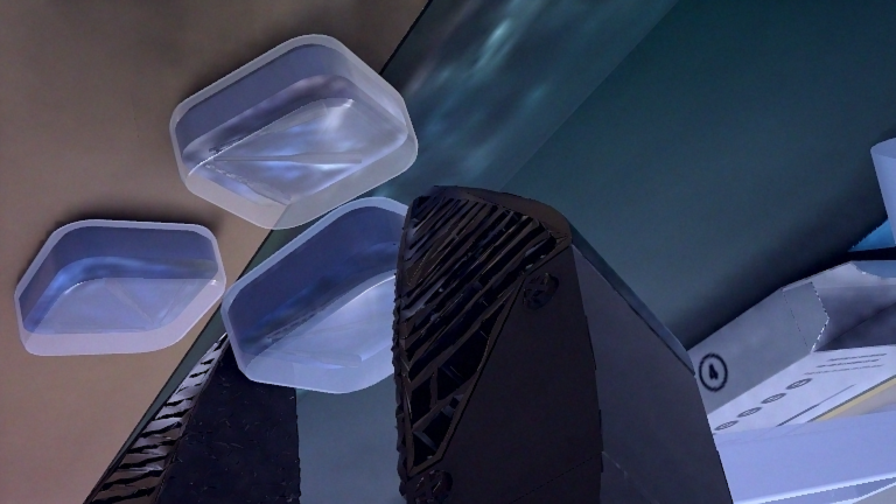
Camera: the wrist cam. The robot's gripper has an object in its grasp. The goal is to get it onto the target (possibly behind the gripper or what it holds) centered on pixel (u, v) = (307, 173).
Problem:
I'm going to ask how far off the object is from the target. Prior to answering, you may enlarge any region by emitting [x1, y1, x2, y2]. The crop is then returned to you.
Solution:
[180, 0, 590, 410]
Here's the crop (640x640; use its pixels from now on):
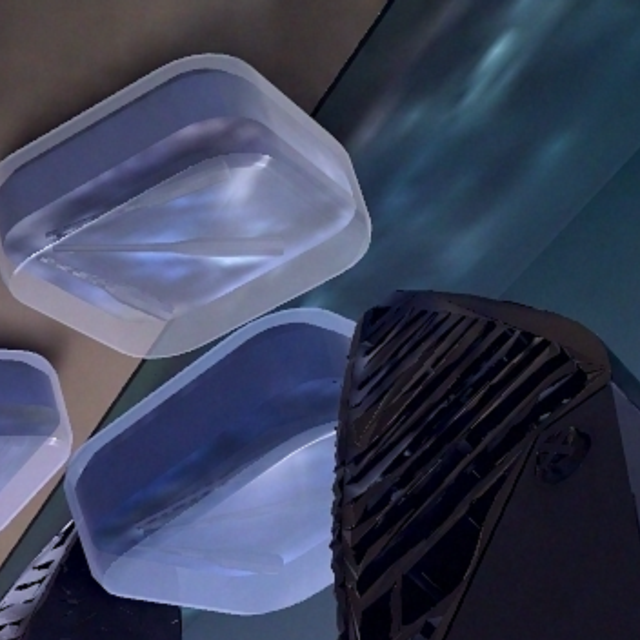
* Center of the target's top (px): [199, 271]
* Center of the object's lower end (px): [258, 416]
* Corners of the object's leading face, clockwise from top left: [30, 473], [286, 284], [464, 364], [236, 521]
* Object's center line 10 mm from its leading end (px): [289, 495]
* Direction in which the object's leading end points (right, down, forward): [-0.37, -0.82, 0.43]
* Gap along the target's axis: 20.9 mm
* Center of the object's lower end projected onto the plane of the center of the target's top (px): [208, 254]
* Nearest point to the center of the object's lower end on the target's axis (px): [247, 431]
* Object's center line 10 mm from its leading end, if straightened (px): [283, 499]
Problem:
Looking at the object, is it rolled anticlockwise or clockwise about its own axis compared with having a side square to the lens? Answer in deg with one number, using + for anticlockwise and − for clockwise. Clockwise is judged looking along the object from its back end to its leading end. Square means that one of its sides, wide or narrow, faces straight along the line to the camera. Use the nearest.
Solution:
28
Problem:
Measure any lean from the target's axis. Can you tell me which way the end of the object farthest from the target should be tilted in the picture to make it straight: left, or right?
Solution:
Left
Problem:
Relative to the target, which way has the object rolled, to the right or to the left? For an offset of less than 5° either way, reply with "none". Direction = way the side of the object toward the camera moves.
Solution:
Left
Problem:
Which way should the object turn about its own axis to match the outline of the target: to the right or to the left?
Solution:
Right
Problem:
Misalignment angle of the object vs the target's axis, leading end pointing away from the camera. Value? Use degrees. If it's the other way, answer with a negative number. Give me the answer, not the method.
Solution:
3
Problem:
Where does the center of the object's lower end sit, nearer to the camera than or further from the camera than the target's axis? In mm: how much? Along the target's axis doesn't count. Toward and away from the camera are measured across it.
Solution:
Nearer, 3.1 mm
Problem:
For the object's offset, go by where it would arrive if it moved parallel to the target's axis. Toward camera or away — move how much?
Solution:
3.1 mm away from the camera.
